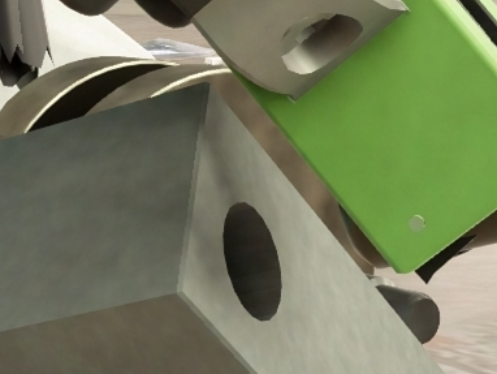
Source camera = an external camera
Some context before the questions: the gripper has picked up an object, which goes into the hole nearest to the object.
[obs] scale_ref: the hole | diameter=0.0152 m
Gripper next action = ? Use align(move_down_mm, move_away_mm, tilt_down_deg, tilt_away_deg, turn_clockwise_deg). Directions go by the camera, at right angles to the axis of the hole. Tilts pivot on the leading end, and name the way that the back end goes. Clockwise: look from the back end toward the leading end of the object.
align(2.9, 9.4, 0, -8, 0)
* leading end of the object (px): (351, 214)
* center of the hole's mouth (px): (252, 261)
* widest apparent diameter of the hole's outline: 121 px
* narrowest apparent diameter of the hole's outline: 52 px
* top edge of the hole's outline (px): (238, 201)
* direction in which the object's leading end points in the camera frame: [-0.86, 0.23, 0.45]
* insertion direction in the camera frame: [-0.79, 0.22, 0.58]
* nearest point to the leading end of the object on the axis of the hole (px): (387, 231)
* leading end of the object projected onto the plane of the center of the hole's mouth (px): (214, 246)
